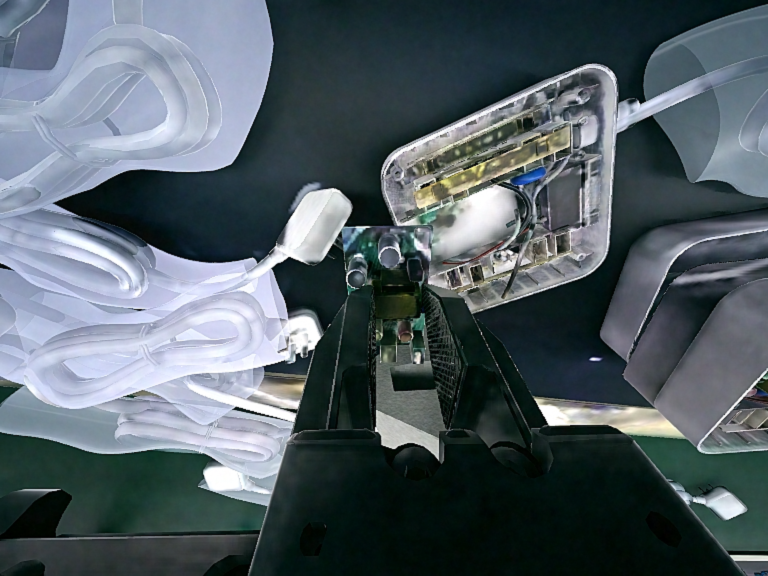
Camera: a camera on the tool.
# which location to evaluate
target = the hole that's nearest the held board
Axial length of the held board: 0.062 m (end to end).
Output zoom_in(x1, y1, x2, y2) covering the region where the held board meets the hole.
zoom_in(270, 200, 520, 450)
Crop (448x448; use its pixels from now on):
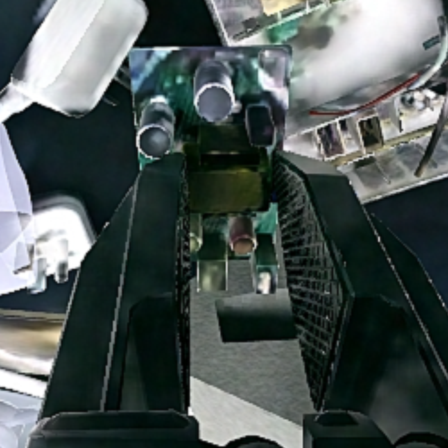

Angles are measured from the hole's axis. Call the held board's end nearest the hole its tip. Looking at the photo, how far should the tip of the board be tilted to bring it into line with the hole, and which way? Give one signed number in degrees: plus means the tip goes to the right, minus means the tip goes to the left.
6°

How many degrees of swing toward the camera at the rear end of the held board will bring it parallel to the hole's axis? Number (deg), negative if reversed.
-1
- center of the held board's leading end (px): (212, 276)
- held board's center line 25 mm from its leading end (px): (212, 203)
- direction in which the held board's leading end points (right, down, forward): [0.01, 0.85, 0.53]
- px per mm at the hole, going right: 3.5
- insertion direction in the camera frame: [0.11, 0.85, 0.51]
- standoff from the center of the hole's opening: 16 mm
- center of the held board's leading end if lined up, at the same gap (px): (281, 273)
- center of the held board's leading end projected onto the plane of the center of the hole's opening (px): (217, 315)
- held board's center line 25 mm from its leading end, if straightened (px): (201, 203)
